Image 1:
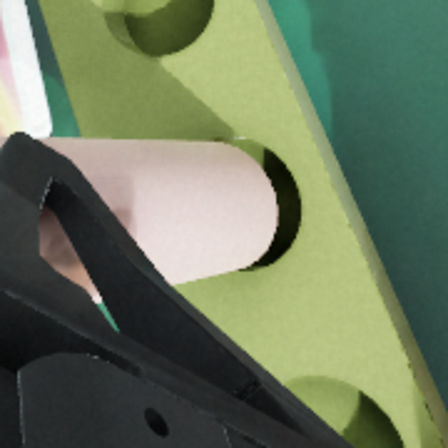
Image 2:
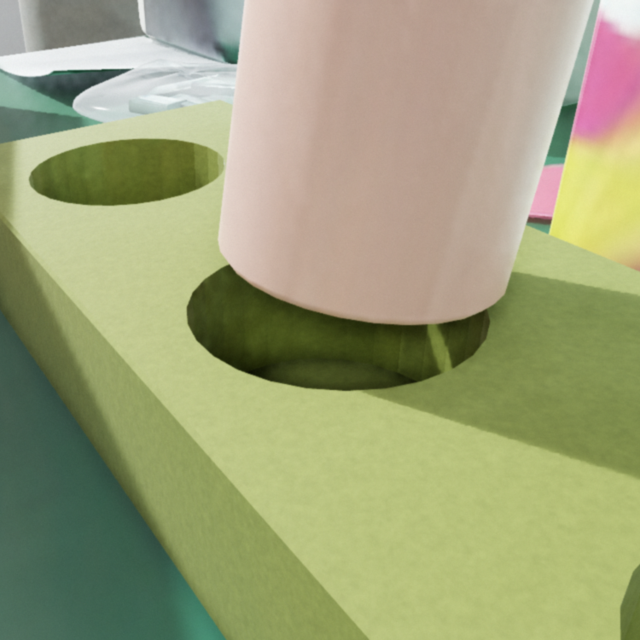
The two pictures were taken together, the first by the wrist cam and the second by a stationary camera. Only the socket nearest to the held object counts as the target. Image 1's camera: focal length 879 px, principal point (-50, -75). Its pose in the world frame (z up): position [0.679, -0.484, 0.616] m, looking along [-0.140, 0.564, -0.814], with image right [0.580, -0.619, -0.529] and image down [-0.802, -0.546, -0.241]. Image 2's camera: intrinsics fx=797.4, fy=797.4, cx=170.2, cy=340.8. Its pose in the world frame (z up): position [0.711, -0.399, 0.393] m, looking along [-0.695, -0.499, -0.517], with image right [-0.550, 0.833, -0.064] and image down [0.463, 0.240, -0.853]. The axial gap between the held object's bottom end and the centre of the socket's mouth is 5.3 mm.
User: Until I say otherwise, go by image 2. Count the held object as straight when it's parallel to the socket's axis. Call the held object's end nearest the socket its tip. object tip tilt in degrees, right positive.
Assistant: -7
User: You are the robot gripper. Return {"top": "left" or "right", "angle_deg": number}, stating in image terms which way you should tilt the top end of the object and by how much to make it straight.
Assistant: {"top": "left", "angle_deg": 7}
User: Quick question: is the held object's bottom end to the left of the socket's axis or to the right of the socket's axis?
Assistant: right
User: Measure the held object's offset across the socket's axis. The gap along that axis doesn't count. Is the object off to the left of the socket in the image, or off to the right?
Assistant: It's off to the right.
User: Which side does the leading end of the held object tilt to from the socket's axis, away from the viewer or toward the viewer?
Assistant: toward
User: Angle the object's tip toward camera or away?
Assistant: away
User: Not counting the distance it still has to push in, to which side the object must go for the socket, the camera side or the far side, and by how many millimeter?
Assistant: To the camera side, 2 mm.
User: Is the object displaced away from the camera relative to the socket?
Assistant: Yes
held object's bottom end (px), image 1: (217, 204)
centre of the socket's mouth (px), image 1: (233, 202)
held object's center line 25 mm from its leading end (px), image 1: (178, 208)
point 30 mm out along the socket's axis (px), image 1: (203, 204)
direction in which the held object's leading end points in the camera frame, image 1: [0.65, 0.19, 0.74]
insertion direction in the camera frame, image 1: [0.53, 0.24, 0.81]
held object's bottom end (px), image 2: (356, 264)
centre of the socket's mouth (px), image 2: (333, 306)
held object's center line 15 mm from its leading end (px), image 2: (380, 147)
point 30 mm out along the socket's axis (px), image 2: (344, 67)
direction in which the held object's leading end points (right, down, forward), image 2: [-0.08, 0.88, 0.47]
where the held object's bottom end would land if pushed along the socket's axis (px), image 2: (354, 300)
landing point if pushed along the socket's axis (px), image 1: (222, 204)
